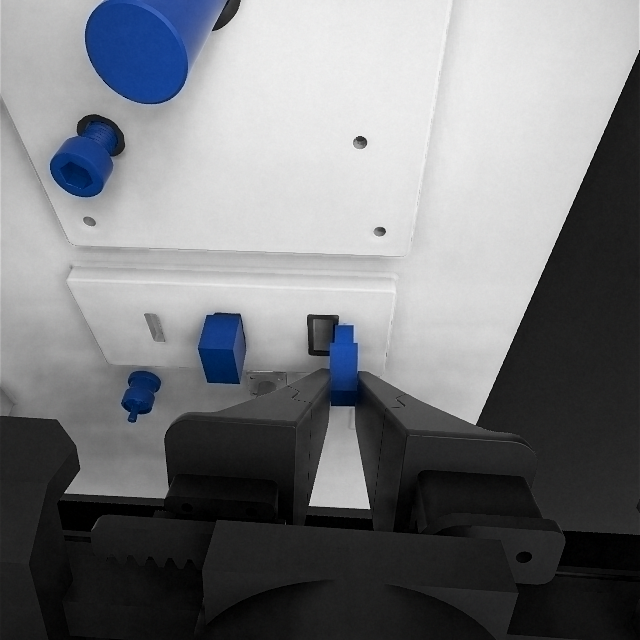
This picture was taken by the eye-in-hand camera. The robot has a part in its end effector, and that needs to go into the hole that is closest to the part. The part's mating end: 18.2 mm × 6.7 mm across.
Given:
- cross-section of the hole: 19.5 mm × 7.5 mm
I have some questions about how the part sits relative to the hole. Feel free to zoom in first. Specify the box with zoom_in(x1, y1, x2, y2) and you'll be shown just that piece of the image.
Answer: zoom_in(250, 280, 370, 400)
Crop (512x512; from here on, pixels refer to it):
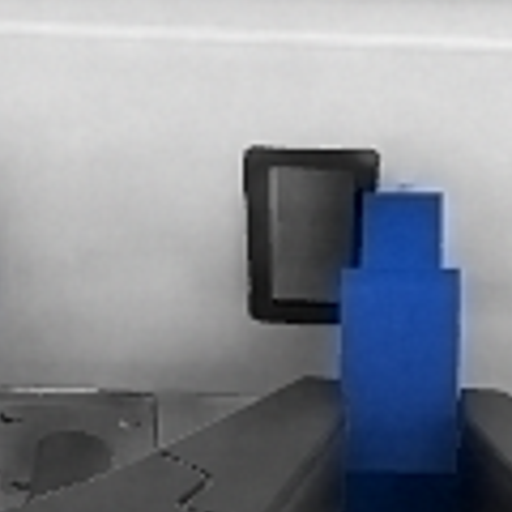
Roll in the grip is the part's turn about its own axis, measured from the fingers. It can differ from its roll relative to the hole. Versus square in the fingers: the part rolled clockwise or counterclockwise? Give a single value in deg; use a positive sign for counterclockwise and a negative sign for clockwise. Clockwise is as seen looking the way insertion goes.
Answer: 5
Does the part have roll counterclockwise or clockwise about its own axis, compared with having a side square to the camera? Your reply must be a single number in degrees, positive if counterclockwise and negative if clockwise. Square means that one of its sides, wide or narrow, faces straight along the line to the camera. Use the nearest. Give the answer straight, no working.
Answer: 2
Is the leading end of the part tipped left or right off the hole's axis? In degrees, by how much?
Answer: 0°
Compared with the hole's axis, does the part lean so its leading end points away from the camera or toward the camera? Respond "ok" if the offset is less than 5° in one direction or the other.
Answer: ok
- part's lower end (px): x=405, y=262
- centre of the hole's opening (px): x=311, y=240
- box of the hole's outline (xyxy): [268, 166, 355, 310]
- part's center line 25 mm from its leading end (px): x=399, y=498
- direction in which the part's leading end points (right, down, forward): [0.05, -0.73, 0.68]
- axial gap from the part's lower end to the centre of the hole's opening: 2.3 mm
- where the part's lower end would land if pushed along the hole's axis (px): x=405, y=242
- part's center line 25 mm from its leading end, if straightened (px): x=398, y=502
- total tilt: 1°
